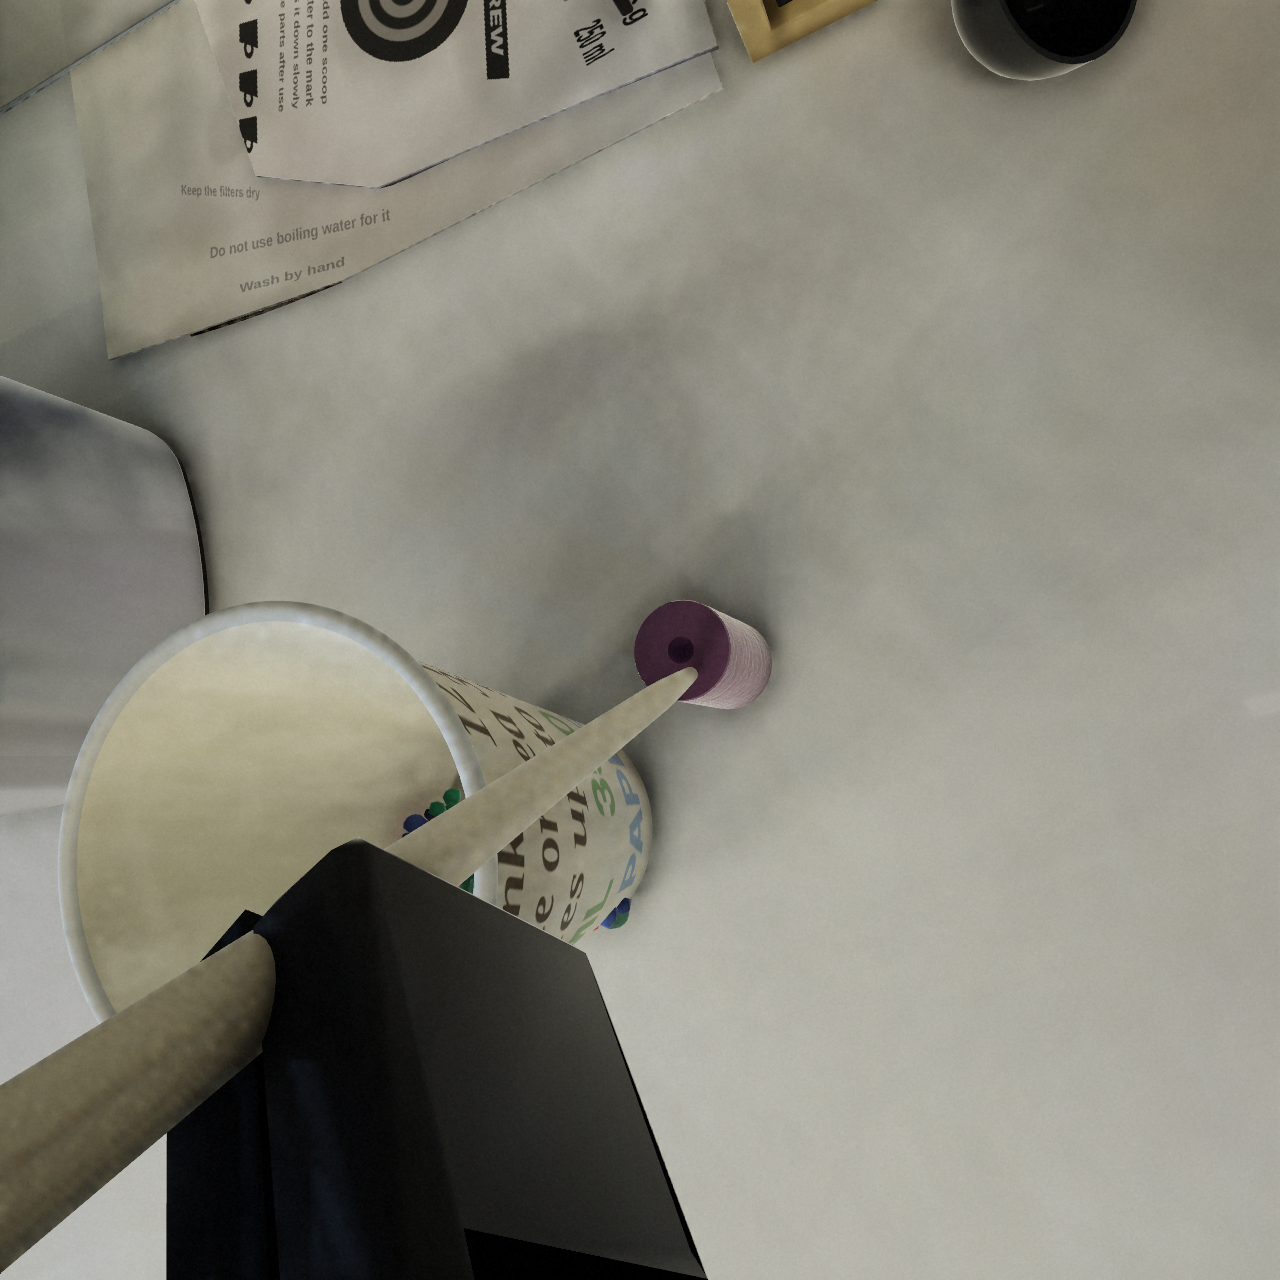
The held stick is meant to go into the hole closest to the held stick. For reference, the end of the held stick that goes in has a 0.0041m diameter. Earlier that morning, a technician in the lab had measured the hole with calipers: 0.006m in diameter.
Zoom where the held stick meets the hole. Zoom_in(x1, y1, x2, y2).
zoom_in(600, 620, 730, 750)
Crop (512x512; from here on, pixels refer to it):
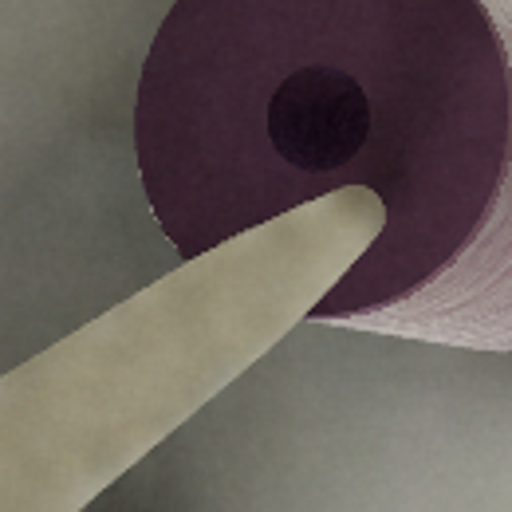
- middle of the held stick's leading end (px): [356, 213]
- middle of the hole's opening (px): [318, 118]
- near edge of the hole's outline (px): [367, 132]
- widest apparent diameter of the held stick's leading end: 61 px
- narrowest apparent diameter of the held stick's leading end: 60 px
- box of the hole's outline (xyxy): [267, 64, 370, 172]
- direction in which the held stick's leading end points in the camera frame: [0.17, -0.06, 0.98]
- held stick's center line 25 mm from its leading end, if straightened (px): [197, 174]
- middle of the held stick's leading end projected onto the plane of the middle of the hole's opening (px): [374, 218]
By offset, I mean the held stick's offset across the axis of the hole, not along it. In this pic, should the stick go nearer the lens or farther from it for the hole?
Farther
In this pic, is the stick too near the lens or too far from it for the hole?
Too near
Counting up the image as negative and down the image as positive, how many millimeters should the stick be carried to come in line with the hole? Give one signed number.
-5 mm
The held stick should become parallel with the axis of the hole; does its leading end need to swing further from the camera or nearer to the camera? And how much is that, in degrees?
nearer, 13°
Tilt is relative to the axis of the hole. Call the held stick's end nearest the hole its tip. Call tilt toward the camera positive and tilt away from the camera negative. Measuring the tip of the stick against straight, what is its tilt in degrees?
-13°
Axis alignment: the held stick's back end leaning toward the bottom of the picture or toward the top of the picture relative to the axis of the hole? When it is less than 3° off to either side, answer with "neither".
down
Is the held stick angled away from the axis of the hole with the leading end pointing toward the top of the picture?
yes
